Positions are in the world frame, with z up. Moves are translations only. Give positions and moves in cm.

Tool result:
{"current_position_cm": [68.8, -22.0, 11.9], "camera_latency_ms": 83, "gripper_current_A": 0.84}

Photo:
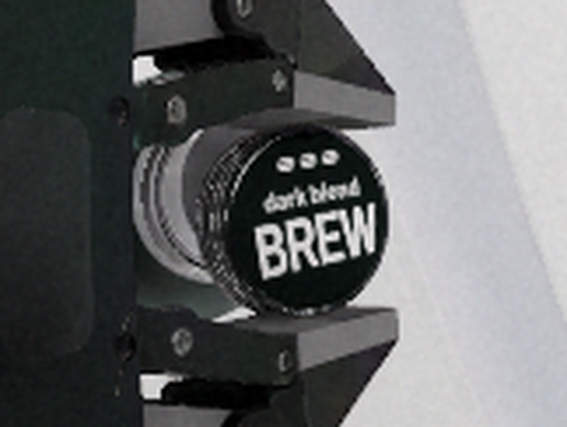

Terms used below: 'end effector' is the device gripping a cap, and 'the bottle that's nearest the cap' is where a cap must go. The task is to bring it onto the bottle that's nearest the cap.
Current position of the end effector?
[68.8, -22.0, 11.9]
